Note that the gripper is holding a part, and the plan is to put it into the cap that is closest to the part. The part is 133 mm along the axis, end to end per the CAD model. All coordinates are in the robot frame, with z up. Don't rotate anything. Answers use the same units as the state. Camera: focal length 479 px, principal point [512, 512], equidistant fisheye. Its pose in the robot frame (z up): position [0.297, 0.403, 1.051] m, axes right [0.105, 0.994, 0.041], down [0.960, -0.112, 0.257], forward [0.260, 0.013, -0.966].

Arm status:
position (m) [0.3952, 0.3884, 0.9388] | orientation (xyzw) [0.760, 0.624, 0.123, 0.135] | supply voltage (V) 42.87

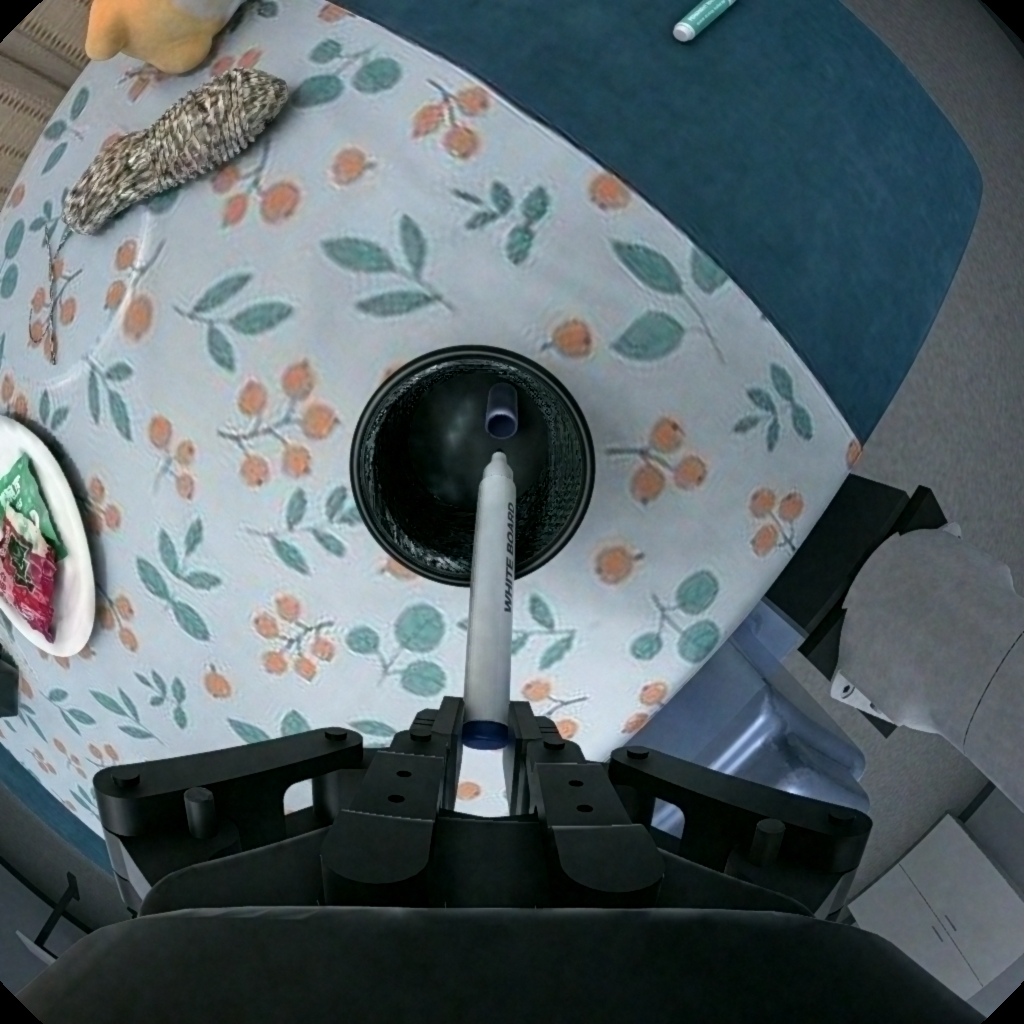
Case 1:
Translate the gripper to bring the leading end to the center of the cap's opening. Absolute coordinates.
[0.3864, 0.3905, 0.9209]

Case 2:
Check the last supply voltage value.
42.87 V
